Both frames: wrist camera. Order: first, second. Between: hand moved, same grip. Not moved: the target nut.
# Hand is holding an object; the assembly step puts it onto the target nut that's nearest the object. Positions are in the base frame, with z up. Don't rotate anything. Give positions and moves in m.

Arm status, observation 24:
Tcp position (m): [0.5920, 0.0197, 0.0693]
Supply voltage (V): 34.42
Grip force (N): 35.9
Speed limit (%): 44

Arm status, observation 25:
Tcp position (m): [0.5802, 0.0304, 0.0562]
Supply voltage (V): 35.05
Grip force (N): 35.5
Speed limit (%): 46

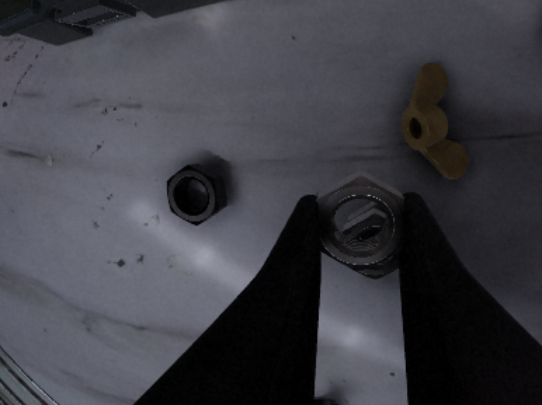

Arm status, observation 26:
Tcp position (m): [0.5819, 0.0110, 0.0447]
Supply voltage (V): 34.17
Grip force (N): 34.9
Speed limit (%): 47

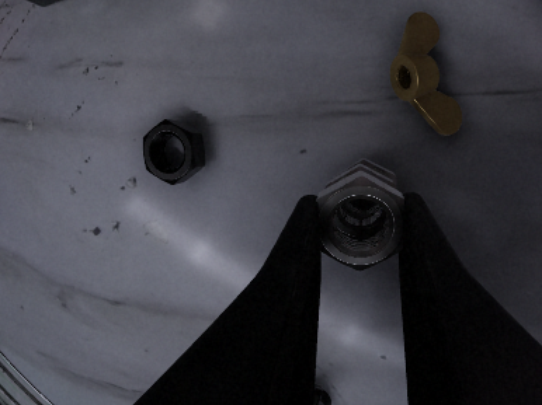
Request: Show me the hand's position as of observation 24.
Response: [0.5920, 0.0197, 0.0693]
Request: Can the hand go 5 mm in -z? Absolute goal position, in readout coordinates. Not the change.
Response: [0.5819, 0.0110, 0.0397]
